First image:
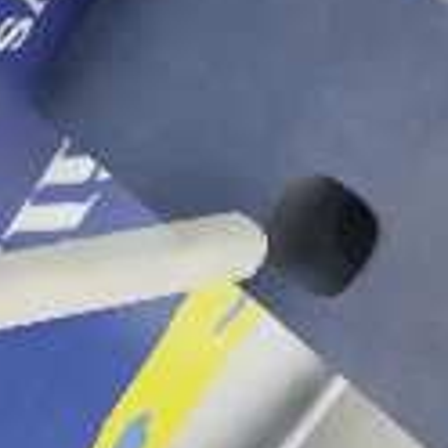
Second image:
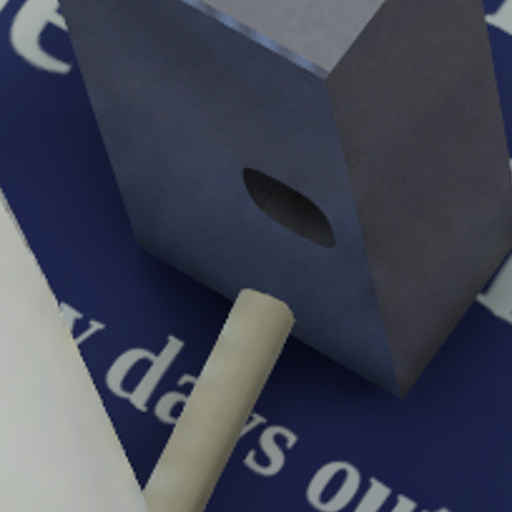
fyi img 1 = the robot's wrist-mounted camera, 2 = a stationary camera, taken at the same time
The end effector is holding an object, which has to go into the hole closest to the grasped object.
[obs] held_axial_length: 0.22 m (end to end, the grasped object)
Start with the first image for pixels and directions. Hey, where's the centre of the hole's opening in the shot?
(319, 235)

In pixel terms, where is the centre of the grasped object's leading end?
(241, 244)

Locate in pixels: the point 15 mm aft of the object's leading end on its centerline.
(140, 264)

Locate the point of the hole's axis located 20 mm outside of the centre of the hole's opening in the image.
(225, 243)

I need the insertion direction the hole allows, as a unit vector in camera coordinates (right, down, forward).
[0.54, -0.08, 0.84]

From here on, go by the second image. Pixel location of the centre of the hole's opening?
(288, 208)

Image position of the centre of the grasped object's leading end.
(269, 303)

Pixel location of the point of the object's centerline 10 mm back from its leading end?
(222, 399)

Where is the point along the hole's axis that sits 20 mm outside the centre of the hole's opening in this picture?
(162, 376)

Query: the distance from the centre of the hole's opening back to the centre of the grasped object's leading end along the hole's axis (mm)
7.9

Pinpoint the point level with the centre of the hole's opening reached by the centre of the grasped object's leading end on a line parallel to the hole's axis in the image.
(318, 237)

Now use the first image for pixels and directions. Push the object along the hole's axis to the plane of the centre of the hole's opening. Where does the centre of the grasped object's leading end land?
(278, 241)

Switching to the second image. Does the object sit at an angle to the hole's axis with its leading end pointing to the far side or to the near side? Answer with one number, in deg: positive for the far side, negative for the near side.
-1

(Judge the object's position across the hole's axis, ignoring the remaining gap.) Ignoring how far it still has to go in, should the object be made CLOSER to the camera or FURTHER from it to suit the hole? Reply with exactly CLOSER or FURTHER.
CLOSER

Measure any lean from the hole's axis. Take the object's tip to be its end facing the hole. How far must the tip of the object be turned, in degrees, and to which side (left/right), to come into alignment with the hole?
10 degrees, right

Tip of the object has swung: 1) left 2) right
1

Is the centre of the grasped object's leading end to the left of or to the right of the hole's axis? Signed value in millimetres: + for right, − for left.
3.8

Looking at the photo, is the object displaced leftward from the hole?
No
